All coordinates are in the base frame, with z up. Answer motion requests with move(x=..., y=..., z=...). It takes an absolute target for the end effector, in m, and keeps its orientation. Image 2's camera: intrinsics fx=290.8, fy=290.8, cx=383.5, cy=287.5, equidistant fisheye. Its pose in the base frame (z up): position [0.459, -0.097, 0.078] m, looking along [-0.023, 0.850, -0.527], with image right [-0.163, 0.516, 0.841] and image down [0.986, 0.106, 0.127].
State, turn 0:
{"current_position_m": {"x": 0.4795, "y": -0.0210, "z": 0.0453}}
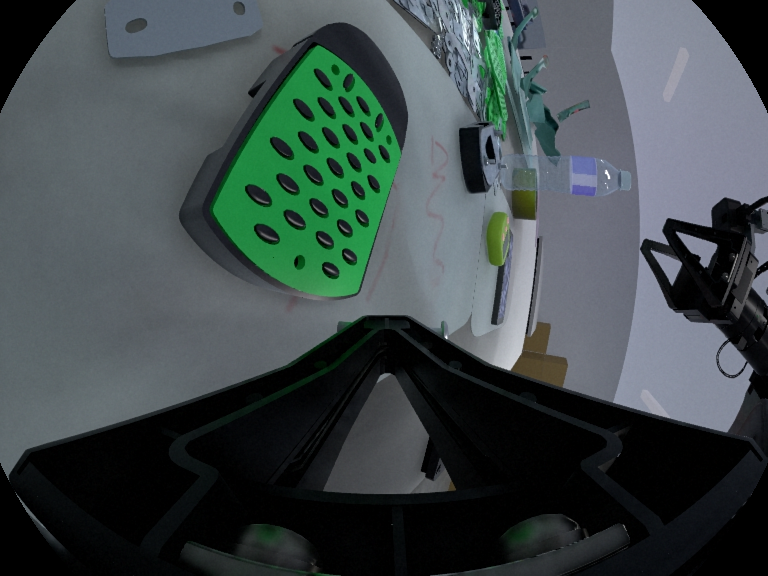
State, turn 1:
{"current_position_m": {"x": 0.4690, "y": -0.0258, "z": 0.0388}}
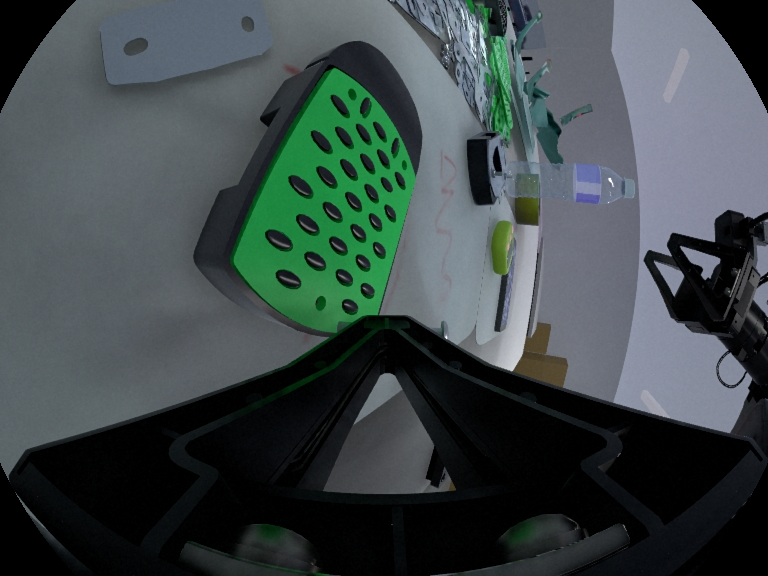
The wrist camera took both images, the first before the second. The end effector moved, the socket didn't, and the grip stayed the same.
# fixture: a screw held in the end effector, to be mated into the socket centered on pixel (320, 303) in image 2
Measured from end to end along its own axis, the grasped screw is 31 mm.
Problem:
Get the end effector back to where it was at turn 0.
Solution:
move(x=0.4795, y=-0.0210, z=0.0453)

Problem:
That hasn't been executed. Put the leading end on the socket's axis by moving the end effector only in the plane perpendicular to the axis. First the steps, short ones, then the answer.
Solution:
Now at {"x": 0.4690, "y": -0.0258, "z": 0.0388}
Move by {"x": -0.0061, "y": -0.0046, "z": 0.0000}
x: 0.4690 - 0.0061 = 0.4629
y: -0.0258 - 0.0046 = -0.0304
z: 0.0388 + 0.0000 = 0.0388
Answer: move(x=0.4629, y=-0.0304, z=0.0388)
